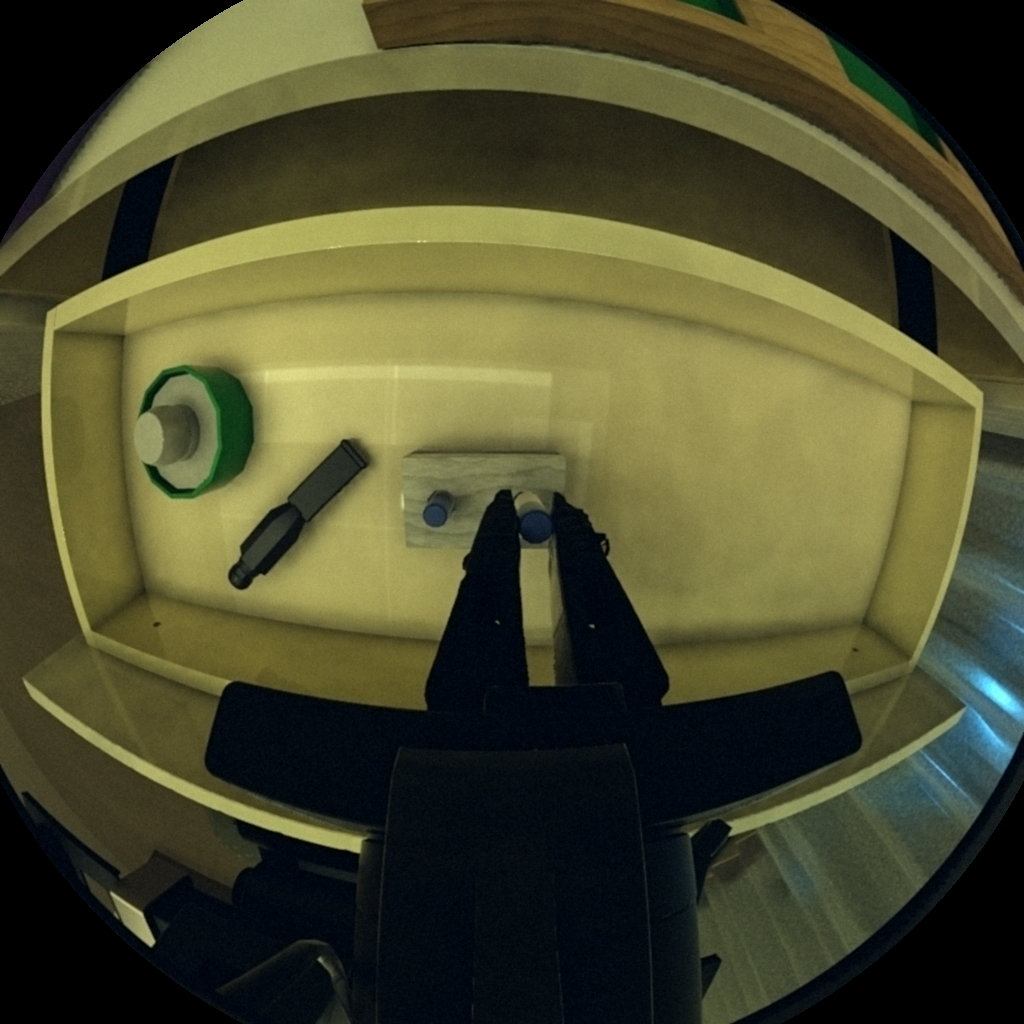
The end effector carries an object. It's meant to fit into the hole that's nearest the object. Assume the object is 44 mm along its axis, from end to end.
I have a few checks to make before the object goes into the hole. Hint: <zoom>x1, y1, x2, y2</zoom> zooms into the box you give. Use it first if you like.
<zoom>470, 450, 580, 560</zoom>
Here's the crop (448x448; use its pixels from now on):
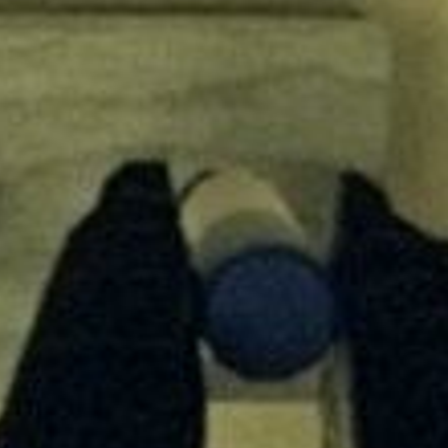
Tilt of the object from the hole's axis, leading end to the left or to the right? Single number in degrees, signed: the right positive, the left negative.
1
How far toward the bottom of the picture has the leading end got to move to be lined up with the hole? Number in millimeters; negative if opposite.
2.9
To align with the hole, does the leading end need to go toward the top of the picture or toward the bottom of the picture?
Down
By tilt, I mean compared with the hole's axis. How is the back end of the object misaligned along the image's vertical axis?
Tilted up
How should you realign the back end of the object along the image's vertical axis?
Tilt it down
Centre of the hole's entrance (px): x=226, y=223
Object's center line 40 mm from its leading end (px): x=265, y=304
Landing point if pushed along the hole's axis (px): x=224, y=193
